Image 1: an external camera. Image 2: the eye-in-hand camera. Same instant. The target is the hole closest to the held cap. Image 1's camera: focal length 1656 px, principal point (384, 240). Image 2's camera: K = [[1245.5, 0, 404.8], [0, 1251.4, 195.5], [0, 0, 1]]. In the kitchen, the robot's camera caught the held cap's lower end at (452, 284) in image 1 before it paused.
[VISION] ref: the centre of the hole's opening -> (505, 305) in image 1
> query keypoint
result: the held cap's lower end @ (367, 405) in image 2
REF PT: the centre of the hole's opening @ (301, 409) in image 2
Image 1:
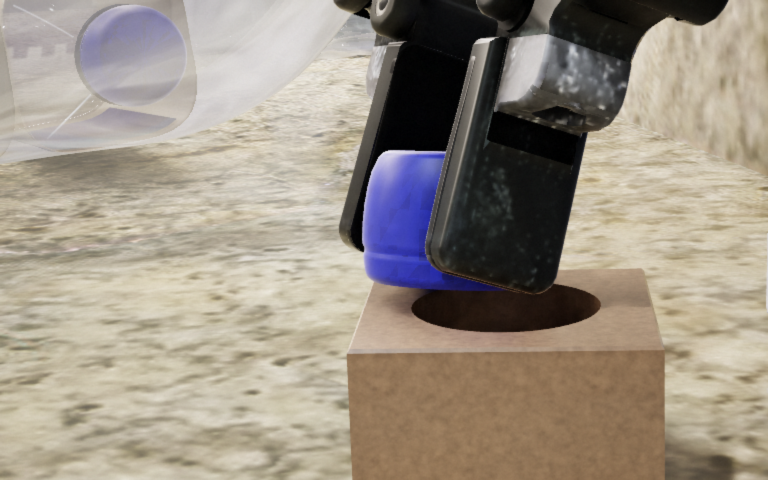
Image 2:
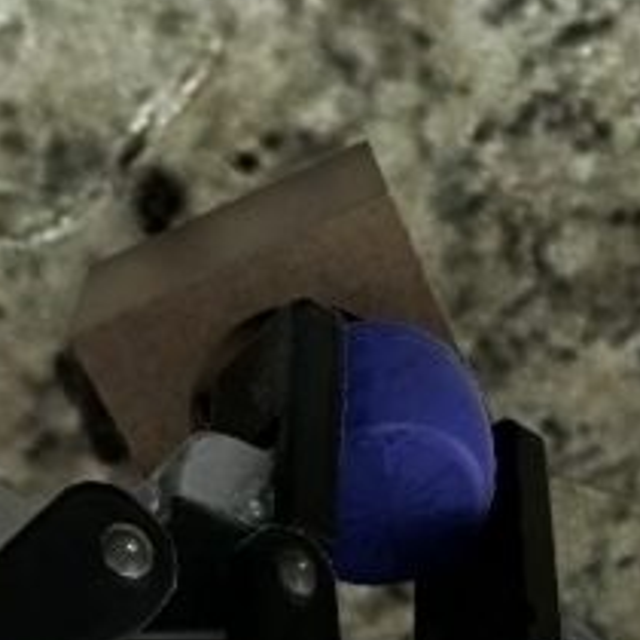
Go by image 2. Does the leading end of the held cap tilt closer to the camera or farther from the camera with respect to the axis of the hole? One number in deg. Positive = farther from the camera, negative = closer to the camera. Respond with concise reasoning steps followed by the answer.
If it were straight, the held cap would be seen about 26° from end-on
It's seen about 35° from end-on
Its rear end leans 35 - 26 = 9° farther from the camera, so its leading end points closer to the camera
Final answer: -9
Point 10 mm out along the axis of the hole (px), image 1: (504, 248)
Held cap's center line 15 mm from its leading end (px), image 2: (380, 470)
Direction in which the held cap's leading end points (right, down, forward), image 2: [-0.15, -0.42, 0.89]
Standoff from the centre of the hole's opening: 3.2 mm
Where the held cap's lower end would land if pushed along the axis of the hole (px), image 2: (365, 395)
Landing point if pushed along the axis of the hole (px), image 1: (452, 302)

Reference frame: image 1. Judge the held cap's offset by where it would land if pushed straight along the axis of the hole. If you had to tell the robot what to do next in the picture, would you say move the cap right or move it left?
I'd say move it right.

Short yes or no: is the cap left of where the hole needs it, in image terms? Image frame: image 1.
Yes
